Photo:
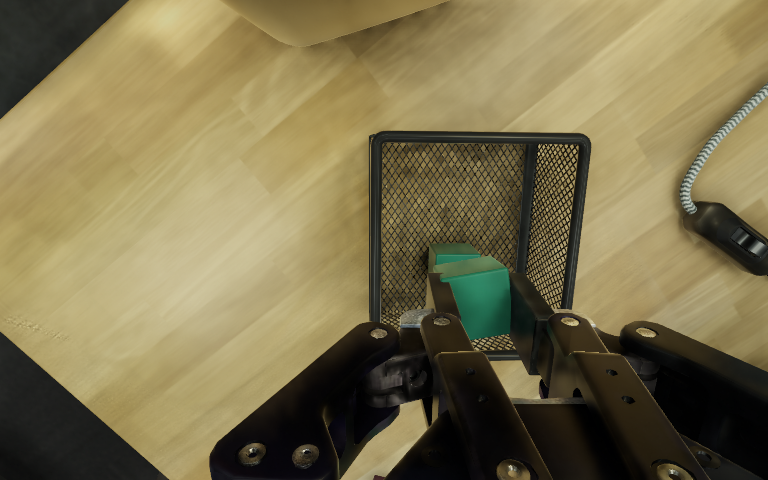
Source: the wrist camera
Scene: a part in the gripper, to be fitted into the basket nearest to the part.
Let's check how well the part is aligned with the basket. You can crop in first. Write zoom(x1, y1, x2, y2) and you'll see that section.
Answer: zoom(220, 0, 690, 470)
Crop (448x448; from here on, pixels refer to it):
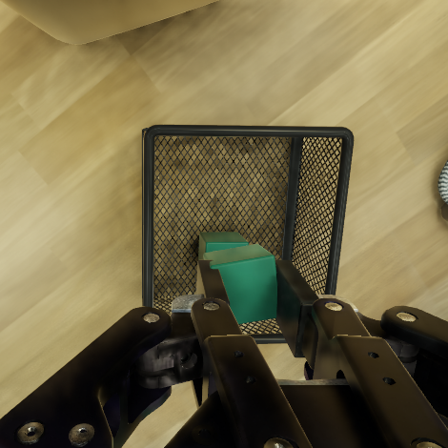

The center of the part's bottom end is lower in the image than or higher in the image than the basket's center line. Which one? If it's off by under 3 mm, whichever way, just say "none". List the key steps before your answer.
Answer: Leading end at [234, 275], basket at [244, 242]
Gap along the axis ≈ 21.7 mm
Pushed straight in, it lands at [224, 260]
Its miss has a component of 17.3 px toward the bottom of the picture
Scale that way ≈ 1.92 px/mm
Offset = 17.3 / 1.92 = 9.0 mm
So: lower

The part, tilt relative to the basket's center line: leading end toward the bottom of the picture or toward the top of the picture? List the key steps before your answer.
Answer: Leading end at [234, 275]
20 mm back along its center line: [243, 288]
If it were straight, that would be at [245, 292]
The difference has a component of 3.9 px toward the top of the picture
At about 2.32 px/mm, that's 3.9 / 2.32 = 1.7 mm
Its tail end leans asin(1.7 / 20) = 5° that way, so its leading end points toward the bottom of the picture
So: down

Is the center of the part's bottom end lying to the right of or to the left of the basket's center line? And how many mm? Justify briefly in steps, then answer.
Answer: Leading end at [234, 275], basket at [244, 242]
Gap along the axis ≈ 21.7 mm
Pushed straight in, it lands at [224, 260]
Its miss has a component of 19.0 px to the left
Scale that way ≈ 1.98 px/mm
Offset = 19.0 / 1.98 = 9.6 mm
So: left, 9.6 mm

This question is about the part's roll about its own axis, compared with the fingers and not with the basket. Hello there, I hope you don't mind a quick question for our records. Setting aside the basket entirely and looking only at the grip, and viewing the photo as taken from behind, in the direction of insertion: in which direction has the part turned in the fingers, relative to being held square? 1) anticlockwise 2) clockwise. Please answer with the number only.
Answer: 1

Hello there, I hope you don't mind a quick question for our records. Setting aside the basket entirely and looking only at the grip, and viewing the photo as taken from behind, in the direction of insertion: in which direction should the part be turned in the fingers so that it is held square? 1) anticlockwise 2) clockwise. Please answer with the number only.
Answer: 2

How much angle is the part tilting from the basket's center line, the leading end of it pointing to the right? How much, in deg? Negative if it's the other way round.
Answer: +3

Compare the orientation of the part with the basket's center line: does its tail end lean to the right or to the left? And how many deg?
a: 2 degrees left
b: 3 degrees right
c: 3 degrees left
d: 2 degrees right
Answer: c

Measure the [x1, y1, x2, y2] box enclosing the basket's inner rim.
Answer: [152, 135, 345, 339]

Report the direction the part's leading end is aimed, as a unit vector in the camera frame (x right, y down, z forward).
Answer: [0.01, -0.16, 0.99]

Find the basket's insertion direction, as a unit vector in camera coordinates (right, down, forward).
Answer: [-0.05, -0.24, 0.97]

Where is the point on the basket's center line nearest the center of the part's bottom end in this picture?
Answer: [256, 255]
